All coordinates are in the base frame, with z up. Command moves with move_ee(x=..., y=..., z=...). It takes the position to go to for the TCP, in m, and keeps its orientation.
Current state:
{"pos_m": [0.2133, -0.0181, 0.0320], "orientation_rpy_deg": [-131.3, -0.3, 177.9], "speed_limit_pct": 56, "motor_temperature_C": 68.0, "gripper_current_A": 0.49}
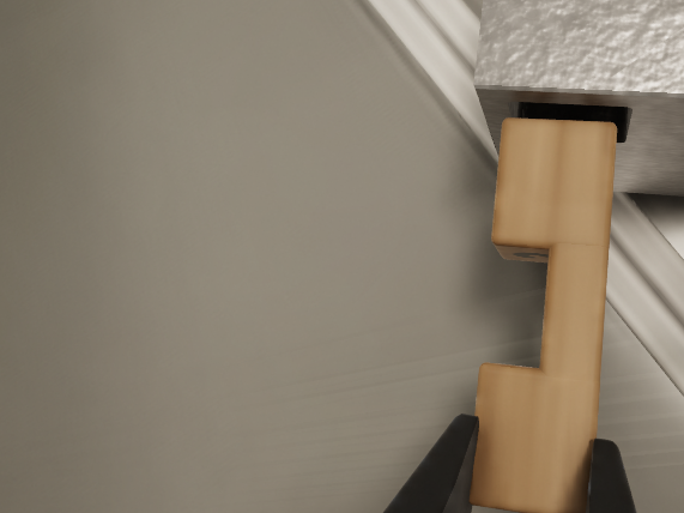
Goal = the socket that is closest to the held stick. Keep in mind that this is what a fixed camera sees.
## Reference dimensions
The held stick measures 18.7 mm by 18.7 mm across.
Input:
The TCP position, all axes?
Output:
[0.2133, -0.0181, 0.0320]
